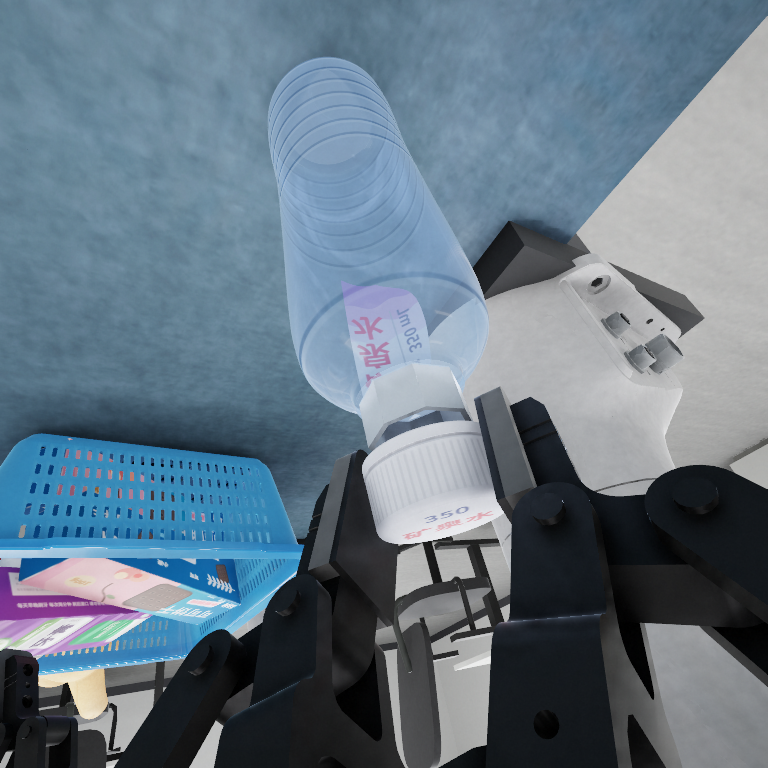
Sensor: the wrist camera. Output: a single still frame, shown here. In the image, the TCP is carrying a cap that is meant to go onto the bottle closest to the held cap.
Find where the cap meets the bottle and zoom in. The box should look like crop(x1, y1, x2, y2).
crop(310, 380, 520, 590)
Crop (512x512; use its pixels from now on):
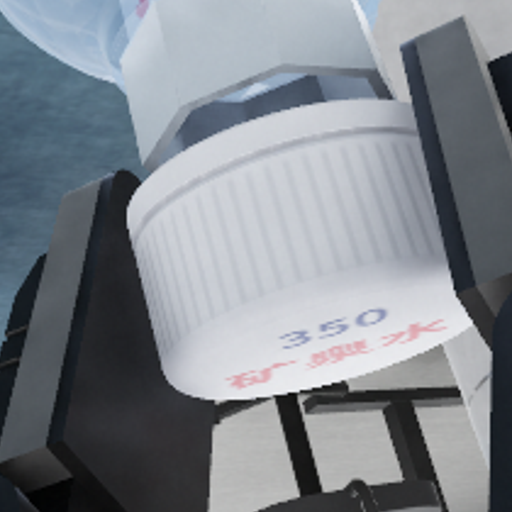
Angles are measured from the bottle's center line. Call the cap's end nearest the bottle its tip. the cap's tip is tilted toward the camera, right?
yes
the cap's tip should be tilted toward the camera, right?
no
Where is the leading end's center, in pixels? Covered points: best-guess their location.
(286, 180)
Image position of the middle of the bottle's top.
(274, 139)
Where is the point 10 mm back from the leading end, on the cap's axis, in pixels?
(315, 274)
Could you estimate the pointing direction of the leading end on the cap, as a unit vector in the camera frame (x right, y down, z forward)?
[-0.23, -0.82, 0.52]
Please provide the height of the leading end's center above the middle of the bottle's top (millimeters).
4.9
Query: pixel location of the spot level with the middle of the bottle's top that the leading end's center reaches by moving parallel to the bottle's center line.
(274, 139)
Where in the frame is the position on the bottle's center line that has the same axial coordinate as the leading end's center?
(287, 181)
